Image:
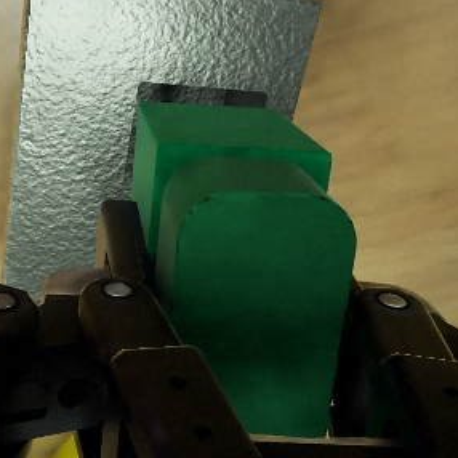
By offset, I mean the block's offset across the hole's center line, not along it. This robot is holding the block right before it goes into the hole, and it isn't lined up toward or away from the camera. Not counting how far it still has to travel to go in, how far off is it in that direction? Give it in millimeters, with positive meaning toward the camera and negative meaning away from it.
+4.5 mm
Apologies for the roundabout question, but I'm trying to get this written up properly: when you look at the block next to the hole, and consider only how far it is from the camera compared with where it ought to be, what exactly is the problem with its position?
It's too close to the camera
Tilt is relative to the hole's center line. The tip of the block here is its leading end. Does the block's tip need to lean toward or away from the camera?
It needs to lean toward the camera.
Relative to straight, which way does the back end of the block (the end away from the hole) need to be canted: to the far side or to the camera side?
Far side
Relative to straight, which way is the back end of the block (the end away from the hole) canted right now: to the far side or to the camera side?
Camera side
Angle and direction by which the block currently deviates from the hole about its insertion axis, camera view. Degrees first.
3° counterclockwise
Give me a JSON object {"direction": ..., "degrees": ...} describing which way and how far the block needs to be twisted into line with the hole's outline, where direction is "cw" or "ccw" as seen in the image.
{"direction": "cw", "degrees": 3}
